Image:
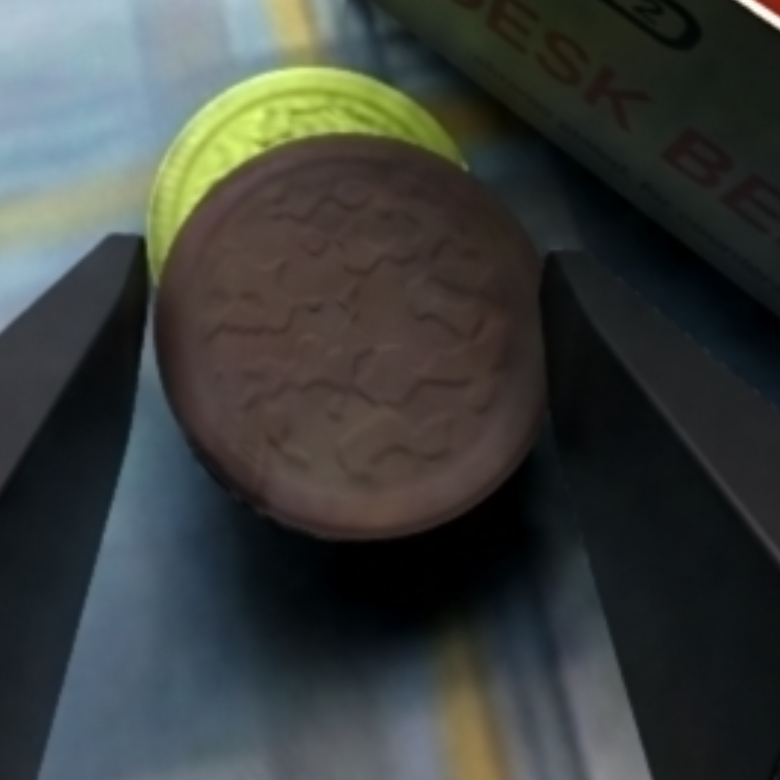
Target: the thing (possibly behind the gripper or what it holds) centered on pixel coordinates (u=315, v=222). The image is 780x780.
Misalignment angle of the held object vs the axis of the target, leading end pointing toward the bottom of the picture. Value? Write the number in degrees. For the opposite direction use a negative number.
7
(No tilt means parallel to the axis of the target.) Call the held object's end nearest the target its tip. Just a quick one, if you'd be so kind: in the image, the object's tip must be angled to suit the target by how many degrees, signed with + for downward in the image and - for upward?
-7°
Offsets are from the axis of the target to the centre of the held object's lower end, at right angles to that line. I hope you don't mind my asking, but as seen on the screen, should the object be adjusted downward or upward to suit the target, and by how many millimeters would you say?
Upward, 15.2 mm
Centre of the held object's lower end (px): (351, 328)
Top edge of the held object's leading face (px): (344, 151)
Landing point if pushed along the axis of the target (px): (349, 340)
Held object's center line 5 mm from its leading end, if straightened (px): (352, 322)
